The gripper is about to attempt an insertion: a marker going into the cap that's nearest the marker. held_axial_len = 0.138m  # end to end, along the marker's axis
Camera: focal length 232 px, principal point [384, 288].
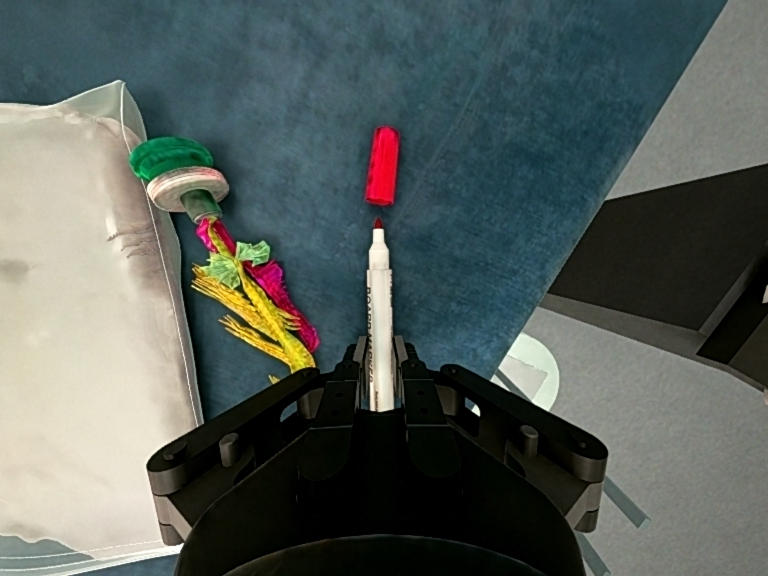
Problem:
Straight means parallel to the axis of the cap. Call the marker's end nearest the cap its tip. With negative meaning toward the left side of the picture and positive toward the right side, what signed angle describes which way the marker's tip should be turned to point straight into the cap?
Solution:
+8°

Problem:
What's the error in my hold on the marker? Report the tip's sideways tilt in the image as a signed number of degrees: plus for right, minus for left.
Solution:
-8°

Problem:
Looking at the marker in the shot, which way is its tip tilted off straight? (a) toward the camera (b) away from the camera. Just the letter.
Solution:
b

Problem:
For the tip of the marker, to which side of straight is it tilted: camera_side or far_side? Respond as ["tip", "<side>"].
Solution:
["tip", "far_side"]

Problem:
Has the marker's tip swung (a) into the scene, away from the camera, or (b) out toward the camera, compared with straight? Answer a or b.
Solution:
a
